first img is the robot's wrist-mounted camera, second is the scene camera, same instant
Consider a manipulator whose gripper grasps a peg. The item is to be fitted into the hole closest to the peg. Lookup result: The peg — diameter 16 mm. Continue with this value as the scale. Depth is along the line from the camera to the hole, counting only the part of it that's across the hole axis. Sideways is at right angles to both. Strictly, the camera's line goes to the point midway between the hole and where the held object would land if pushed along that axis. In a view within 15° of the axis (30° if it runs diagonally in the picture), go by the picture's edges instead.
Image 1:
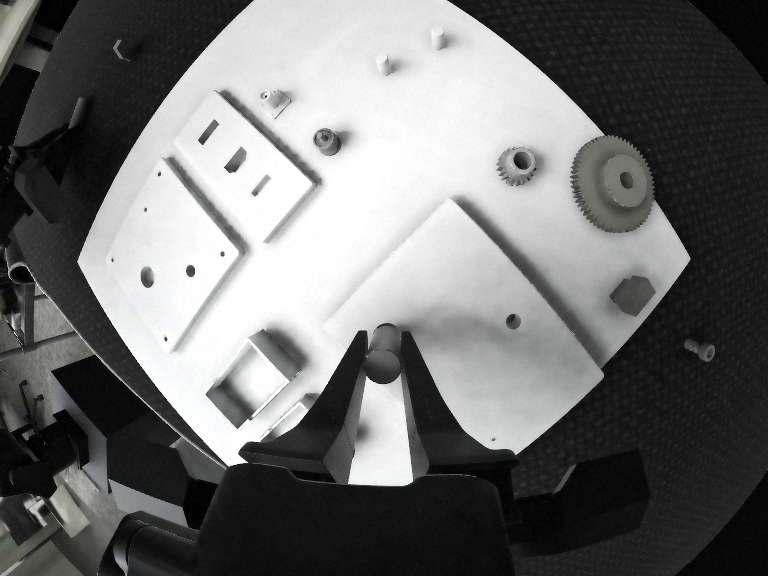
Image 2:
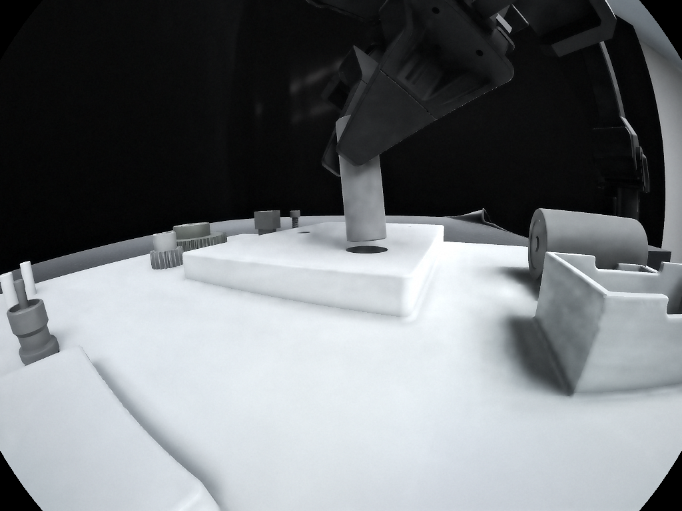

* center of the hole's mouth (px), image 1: (387, 337)
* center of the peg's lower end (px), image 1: (386, 339)
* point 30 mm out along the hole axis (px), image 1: (380, 353)
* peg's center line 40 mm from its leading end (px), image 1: (383, 360)
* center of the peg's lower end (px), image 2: (366, 239)
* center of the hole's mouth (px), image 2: (366, 249)
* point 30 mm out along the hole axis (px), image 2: (365, 174)
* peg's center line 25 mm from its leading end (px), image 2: (361, 177)
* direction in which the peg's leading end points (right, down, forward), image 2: [0.09, 0.99, 0.14]
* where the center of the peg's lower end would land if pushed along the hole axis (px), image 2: (367, 249)
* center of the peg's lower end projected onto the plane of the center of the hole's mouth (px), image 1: (387, 337)
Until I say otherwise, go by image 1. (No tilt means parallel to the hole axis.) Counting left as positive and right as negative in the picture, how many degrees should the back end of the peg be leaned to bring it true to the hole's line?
4°
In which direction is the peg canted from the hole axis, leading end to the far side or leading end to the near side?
far side
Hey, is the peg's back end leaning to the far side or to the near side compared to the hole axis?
near side
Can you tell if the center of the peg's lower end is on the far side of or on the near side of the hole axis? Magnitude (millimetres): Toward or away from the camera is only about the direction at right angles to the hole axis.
far side, 0.1 mm
